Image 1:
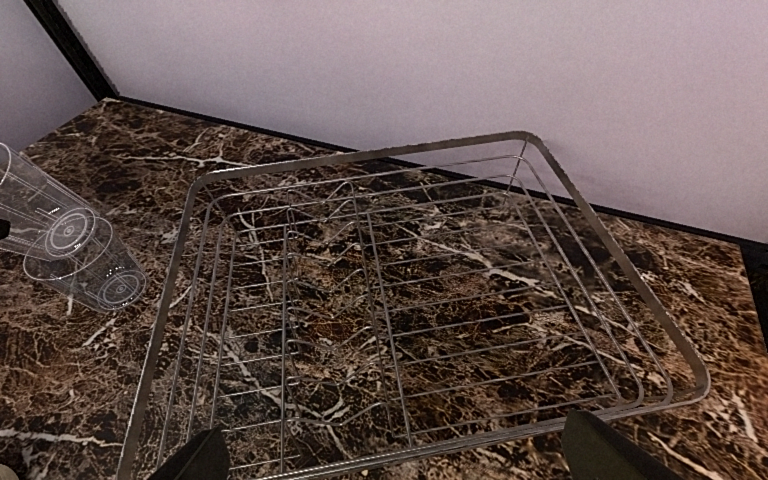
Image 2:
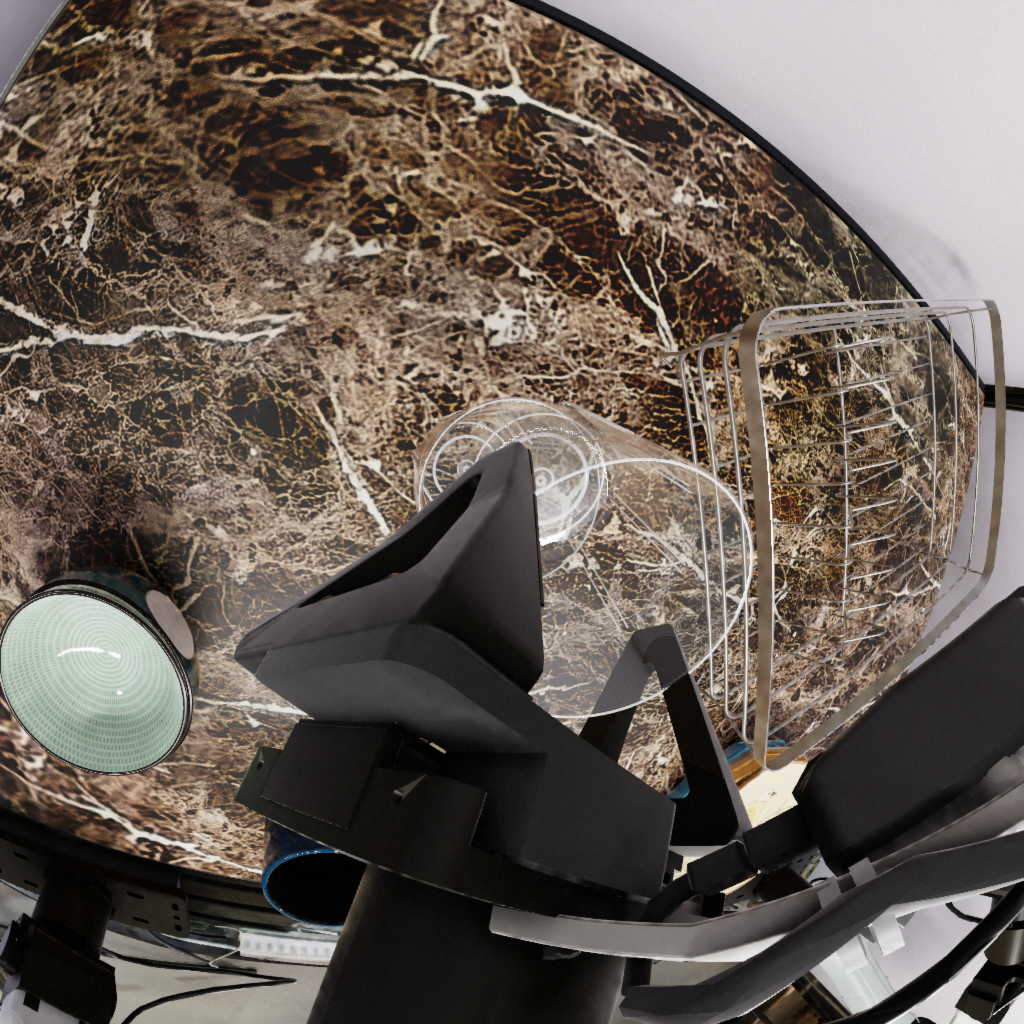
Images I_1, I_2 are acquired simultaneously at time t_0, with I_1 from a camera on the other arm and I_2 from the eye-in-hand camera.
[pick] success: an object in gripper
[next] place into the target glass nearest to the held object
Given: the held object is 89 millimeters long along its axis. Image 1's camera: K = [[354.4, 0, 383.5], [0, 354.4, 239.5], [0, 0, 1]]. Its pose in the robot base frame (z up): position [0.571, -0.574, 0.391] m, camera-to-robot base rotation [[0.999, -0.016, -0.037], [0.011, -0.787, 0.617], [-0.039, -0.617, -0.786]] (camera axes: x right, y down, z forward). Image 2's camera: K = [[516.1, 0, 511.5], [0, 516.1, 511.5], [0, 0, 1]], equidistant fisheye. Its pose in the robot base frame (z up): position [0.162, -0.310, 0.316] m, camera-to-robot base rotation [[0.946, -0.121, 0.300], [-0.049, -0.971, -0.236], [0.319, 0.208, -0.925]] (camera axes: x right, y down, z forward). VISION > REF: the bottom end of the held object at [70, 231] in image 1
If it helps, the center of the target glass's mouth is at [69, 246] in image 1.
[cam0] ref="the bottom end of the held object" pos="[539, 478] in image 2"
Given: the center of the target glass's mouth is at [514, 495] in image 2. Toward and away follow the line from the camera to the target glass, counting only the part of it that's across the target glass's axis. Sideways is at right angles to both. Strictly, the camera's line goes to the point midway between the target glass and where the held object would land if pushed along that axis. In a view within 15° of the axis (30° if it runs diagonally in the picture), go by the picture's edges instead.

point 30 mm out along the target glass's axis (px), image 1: [46, 227]
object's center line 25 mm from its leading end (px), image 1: [45, 220]
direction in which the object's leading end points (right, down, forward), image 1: [0.19, 0.42, 0.89]
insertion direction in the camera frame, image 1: [0.04, 0.62, 0.79]
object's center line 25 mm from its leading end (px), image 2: [555, 504]
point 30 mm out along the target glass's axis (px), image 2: [540, 510]
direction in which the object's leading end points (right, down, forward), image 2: [-0.18, -0.43, 0.88]
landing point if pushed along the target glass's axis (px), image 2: [528, 474]
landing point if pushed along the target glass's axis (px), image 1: [80, 239]

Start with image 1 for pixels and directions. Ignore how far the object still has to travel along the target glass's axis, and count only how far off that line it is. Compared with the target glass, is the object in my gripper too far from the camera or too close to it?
It's too close to the camera.

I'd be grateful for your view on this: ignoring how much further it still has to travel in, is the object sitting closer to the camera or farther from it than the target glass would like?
closer

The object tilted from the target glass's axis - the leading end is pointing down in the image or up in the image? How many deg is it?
15° up

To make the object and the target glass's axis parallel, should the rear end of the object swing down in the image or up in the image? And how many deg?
15° up

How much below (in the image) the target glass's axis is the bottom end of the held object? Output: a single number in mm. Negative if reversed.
-11

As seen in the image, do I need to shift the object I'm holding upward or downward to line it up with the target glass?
downward

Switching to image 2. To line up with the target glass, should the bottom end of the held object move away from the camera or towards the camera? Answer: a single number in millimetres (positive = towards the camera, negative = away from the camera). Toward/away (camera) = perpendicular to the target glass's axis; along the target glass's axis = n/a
+1

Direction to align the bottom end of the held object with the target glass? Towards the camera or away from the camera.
towards

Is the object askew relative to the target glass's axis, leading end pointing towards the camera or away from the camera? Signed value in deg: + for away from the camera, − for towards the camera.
+1
